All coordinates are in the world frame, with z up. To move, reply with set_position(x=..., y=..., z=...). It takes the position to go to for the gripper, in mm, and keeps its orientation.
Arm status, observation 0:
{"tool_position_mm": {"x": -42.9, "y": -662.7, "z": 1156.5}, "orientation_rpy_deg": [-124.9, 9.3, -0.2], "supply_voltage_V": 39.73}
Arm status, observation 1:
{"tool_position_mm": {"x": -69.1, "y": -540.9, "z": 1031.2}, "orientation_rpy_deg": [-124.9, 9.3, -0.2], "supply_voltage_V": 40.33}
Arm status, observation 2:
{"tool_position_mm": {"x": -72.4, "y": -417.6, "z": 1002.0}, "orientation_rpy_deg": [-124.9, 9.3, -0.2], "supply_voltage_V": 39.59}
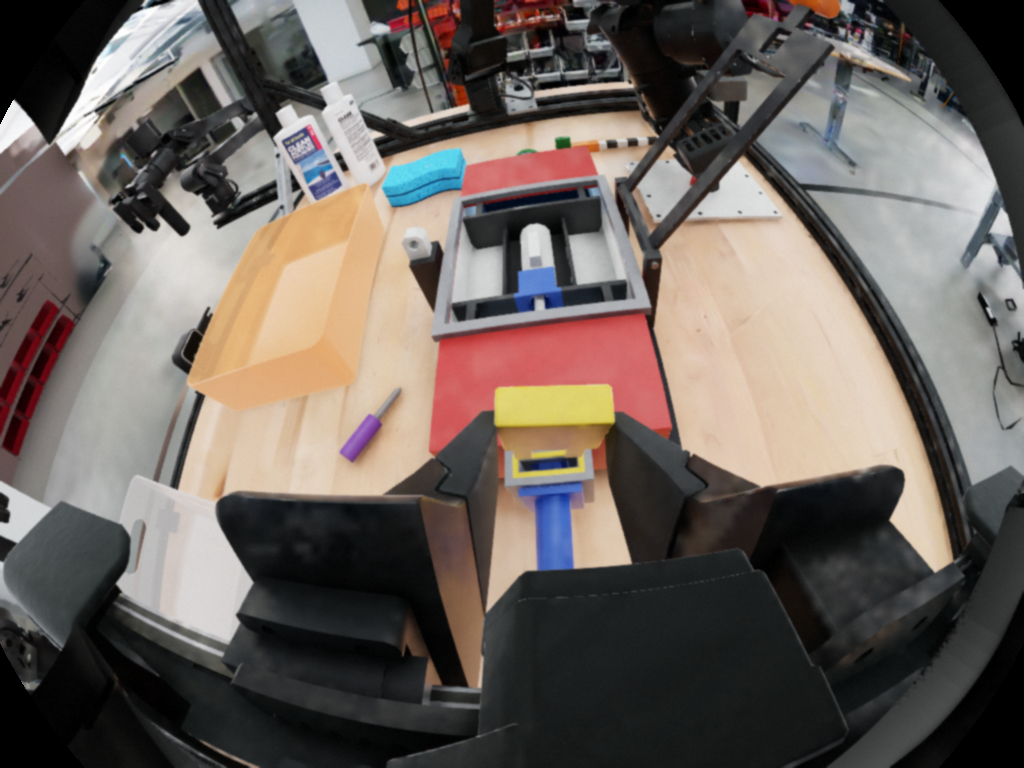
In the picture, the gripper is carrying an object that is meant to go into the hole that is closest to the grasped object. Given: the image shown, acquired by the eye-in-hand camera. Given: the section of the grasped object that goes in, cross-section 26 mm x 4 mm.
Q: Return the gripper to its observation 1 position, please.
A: set_position(x=-69.1, y=-540.9, z=1031.2)
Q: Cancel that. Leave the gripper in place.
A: set_position(x=-72.4, y=-417.6, z=1002.0)
